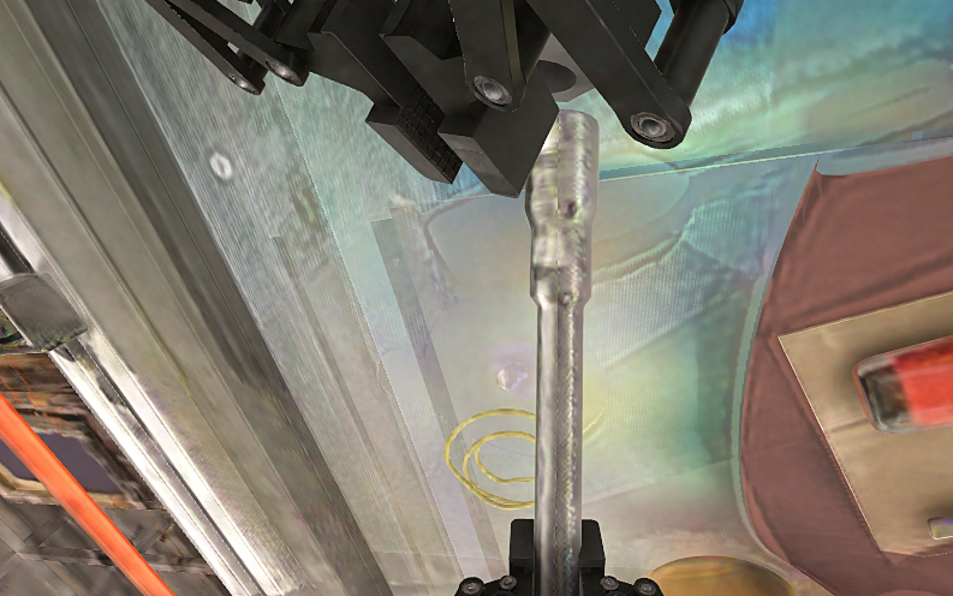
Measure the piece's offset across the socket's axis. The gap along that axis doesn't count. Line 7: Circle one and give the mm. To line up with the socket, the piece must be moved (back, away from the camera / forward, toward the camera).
Back, away from the camera, 2 mm
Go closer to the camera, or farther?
Farther.
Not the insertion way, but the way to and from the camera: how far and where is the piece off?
2 mm too close to the camera
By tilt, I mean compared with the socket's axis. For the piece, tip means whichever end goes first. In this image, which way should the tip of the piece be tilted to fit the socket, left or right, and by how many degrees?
Right, 3 degrees
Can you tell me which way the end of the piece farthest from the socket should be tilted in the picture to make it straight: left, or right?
Left
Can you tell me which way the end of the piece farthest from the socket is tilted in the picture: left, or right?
Right
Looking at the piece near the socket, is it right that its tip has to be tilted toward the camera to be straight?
Yes
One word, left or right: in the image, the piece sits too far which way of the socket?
right
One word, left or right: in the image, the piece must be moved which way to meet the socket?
left
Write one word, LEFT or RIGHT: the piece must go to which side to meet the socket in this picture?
LEFT
